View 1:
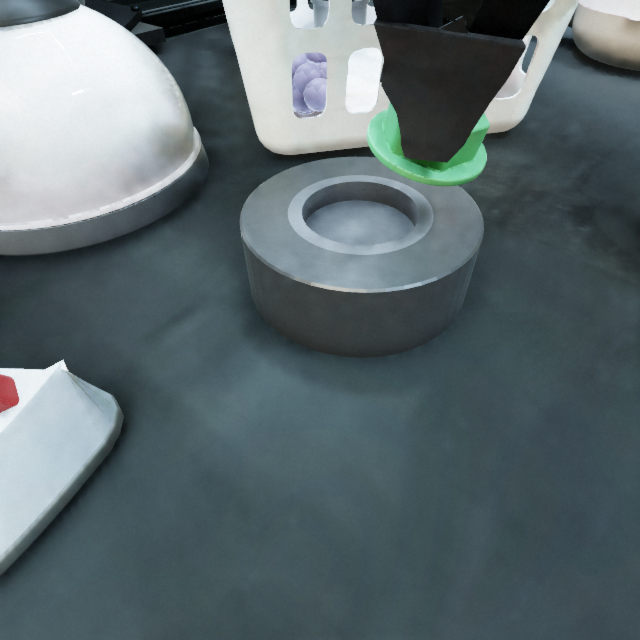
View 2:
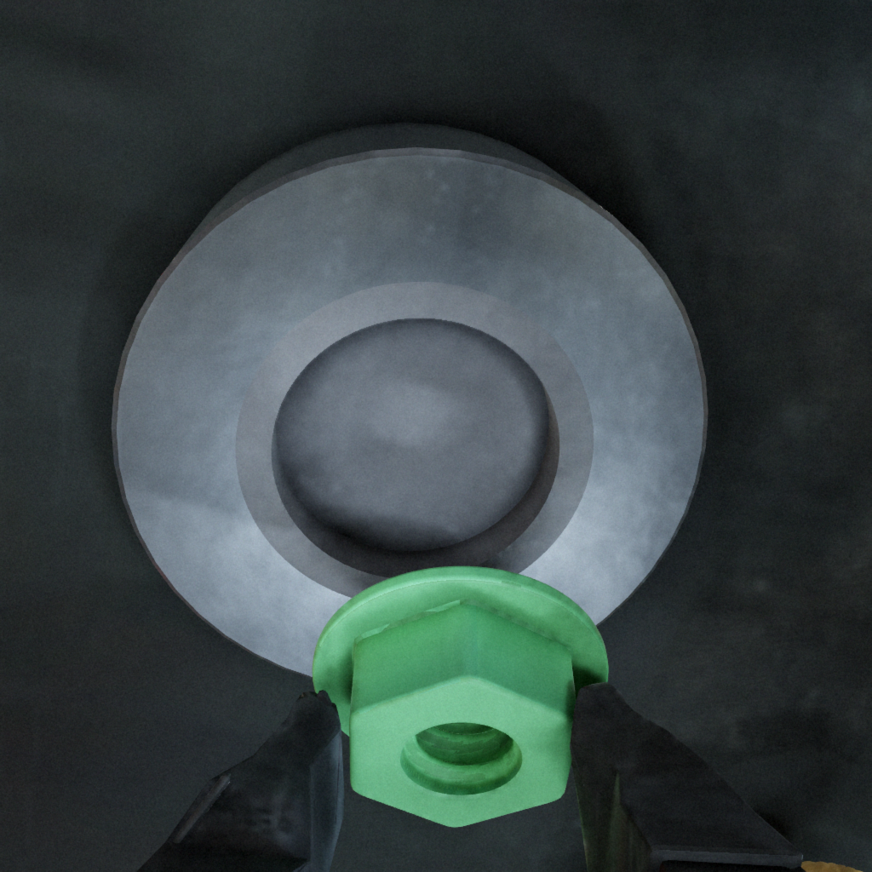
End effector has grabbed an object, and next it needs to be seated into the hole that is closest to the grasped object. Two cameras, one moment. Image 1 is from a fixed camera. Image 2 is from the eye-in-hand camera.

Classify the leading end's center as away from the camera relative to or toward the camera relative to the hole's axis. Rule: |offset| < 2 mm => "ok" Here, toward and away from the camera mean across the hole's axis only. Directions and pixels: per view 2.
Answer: away
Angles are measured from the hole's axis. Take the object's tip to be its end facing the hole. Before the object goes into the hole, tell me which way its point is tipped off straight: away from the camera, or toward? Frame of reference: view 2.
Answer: Toward
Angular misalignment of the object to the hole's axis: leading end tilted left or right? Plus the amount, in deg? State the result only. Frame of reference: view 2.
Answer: 6° right
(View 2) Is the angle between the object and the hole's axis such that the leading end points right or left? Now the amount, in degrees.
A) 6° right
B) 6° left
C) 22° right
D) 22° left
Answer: A
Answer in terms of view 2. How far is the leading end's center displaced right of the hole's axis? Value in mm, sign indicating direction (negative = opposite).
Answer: +1
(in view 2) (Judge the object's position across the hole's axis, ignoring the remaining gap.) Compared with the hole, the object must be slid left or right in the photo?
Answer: Left
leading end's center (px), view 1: (425, 147)
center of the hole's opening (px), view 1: (360, 210)
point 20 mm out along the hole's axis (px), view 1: (363, 150)
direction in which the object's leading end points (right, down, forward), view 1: [-0.15, 0.56, 0.81]
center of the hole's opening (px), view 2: (417, 457)
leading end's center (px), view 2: (459, 667)
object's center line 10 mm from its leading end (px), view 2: (460, 740)
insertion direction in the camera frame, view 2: [-0.08, -0.41, 0.91]
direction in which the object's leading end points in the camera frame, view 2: [0.01, -0.60, 0.80]
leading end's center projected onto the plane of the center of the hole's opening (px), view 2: (443, 566)
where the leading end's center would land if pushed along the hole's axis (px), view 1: (414, 215)
